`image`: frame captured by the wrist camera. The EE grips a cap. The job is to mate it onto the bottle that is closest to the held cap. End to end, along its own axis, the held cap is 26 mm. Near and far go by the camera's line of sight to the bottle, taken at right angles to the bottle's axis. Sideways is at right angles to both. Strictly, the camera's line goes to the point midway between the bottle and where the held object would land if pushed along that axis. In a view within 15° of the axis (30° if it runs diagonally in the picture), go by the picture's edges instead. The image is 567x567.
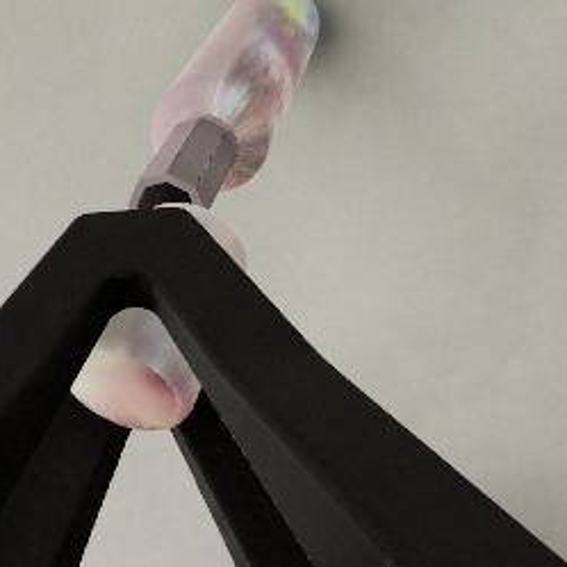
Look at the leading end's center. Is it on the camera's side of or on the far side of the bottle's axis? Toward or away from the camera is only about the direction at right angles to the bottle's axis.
Camera's side

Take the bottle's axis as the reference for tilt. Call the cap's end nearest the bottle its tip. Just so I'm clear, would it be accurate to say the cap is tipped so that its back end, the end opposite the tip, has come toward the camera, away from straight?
No

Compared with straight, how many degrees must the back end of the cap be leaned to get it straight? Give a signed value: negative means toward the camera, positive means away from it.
-12°

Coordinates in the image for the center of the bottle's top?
[166, 209]

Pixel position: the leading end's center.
[191, 247]

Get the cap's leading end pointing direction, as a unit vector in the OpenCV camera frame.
[0.33, -0.69, 0.64]

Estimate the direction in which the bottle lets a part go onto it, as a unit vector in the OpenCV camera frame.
[0.28, -0.56, 0.78]

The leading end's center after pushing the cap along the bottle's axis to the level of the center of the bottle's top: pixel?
[218, 193]

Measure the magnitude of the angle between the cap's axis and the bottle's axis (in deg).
12°
